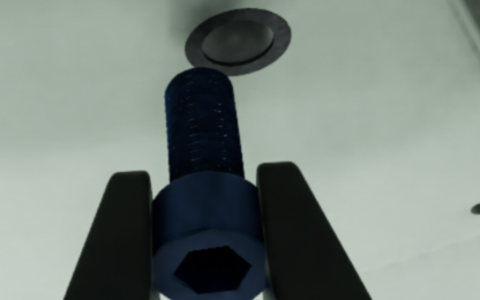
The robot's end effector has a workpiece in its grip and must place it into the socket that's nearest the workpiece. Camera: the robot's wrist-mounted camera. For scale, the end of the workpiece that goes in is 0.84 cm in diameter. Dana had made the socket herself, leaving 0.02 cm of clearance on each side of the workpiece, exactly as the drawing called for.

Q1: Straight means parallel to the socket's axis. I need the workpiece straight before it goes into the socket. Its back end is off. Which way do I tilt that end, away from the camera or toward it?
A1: Away from the camera.
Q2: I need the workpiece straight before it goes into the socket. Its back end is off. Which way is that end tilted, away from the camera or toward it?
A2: Toward the camera.
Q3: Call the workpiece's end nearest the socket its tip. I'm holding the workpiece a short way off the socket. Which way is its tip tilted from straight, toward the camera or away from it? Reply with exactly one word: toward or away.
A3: away
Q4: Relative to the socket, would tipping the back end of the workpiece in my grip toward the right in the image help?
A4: Yes
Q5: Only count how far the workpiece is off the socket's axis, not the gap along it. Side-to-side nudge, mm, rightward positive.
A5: 5.6 mm
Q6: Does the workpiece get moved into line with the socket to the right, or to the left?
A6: right
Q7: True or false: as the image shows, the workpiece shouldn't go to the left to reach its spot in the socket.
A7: True
